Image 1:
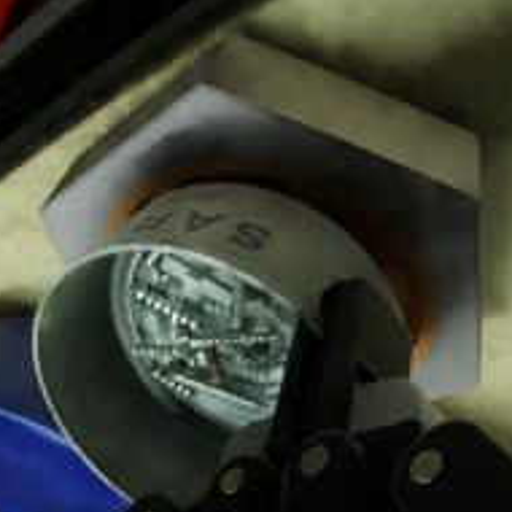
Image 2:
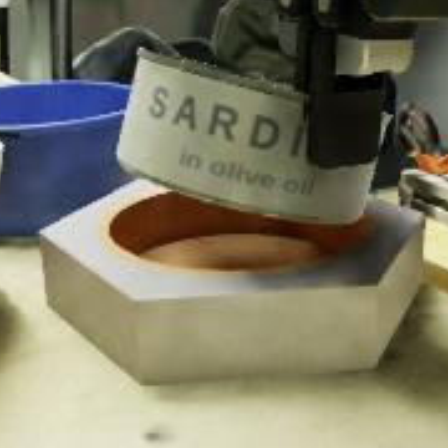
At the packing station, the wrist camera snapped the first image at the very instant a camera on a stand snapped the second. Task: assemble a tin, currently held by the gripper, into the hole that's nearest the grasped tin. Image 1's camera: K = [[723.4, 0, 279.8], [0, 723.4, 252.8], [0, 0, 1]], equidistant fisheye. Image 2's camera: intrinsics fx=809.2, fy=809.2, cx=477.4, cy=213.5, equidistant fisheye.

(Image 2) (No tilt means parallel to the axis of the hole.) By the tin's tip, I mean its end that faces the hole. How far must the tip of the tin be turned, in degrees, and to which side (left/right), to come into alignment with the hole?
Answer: 14 degrees, right
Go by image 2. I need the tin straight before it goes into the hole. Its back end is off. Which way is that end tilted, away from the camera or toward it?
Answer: Away from the camera.
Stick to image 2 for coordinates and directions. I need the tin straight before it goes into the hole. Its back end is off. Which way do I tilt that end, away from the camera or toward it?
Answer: Toward the camera.
